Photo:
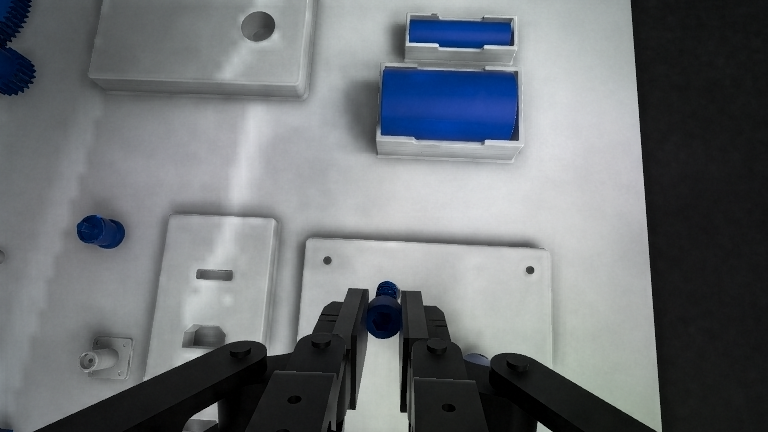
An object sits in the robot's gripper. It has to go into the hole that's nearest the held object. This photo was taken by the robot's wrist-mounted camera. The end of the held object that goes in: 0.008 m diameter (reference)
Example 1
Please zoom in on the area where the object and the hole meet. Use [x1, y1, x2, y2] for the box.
[360, 240, 460, 340]
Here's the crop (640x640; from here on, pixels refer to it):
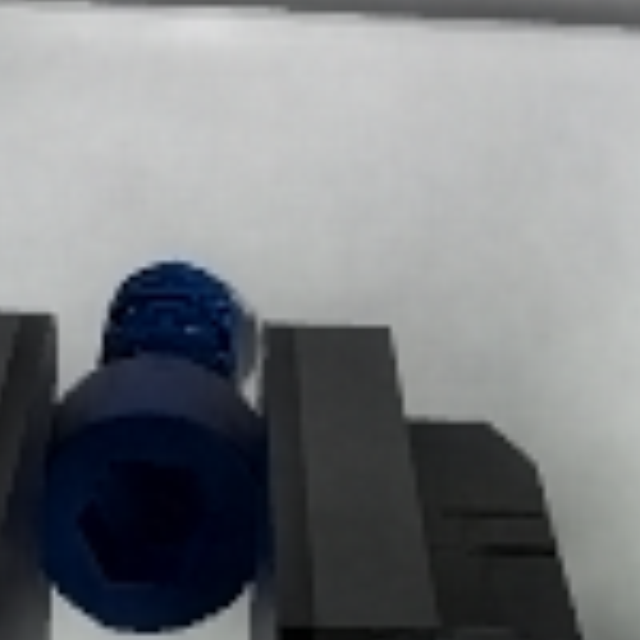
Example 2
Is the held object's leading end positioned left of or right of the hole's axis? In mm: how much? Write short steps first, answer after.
Leading end at (172, 322), hole at (192, 340)
Gap along the axis ≈ 23.0 mm
Pushed straight in, it lands at (178, 339)
Its miss has a component of 14.3 px left
Scale that way ≈ 14.48 px/mm
Offset = 14.3 / 14.48 = 1.0 mm
Answer: Left, 1.0 mm
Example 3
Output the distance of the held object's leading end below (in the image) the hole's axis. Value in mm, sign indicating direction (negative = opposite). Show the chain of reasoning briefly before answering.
Leading end at (172, 322), hole at (192, 340)
Gap along the axis ≈ 23.0 mm
Pushed straight in, it lands at (178, 339)
Its miss has a component of 1.5 px up in the image
Scale that way ≈ 14.68 px/mm
Offset = 1.5 / 14.68 = 0.1 mm
Answer: -0.1
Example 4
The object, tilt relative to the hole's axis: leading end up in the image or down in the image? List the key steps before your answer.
Leading end at (172, 322)
20 mm back along its center line: (156, 458)
If it were straight, that would be at (165, 303)
The difference has a component of 153.9 px down in the image
At about 18.69 px/mm, that's 153.9 / 18.69 = 8.2 mm
Its top leans asin(8.2 / 20) = 24° that way, so its leading end points up in the image
Answer: Up
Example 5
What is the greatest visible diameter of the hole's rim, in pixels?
131 px
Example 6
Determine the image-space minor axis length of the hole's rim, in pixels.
128 px
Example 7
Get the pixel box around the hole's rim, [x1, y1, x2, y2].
[127, 275, 257, 406]
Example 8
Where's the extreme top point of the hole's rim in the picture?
(192, 275)
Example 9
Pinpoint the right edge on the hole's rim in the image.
(257, 340)
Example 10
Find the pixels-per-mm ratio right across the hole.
14.5
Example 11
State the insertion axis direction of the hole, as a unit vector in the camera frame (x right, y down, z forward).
[0.02, 0.21, 0.98]
